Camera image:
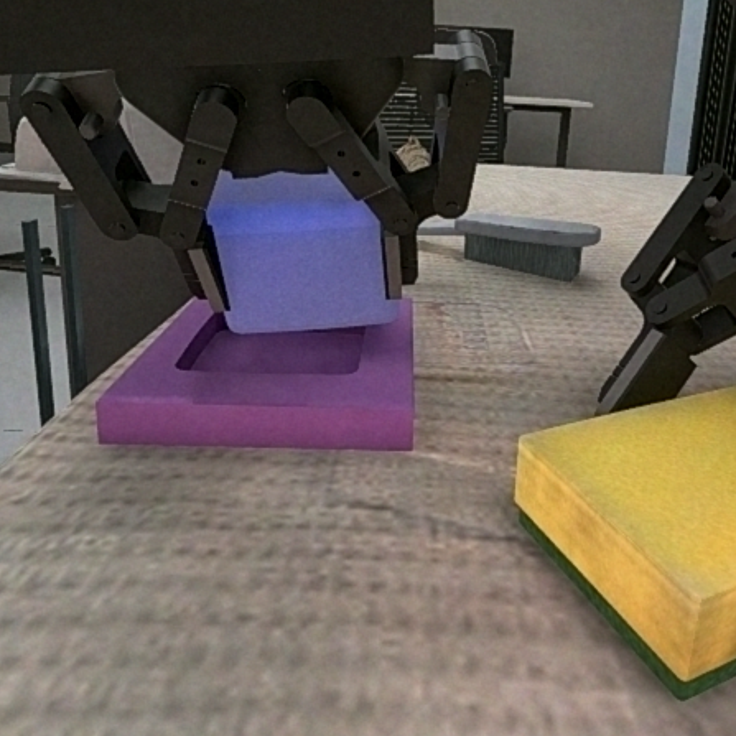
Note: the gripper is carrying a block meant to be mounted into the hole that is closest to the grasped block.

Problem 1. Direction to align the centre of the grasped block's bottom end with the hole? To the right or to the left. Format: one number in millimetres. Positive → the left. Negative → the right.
17.3
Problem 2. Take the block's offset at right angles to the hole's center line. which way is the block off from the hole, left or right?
right
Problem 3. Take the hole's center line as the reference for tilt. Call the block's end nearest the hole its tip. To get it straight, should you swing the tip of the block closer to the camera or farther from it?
closer
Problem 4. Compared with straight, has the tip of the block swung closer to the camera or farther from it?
farther
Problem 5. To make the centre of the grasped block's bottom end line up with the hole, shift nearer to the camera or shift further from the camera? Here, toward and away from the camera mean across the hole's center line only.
Nearer
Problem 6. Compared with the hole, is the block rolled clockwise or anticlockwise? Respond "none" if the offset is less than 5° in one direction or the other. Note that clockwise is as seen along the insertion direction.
none
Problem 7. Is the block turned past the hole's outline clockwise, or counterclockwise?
counterclockwise
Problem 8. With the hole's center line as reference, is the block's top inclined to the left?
Yes
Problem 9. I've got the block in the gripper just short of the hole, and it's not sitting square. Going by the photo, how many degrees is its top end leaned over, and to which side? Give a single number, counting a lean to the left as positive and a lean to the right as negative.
7°
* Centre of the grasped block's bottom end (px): [320, 289]
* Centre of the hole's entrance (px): [280, 337]
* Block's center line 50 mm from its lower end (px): [307, 186]
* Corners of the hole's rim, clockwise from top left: [219, 305], [368, 311], [357, 376], [165, 370]
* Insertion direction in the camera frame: [-0.06, 0.97, 0.23]
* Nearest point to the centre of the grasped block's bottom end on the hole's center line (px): [280, 297]
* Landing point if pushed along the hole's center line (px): [319, 327]
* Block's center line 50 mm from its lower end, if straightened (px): [321, 180]
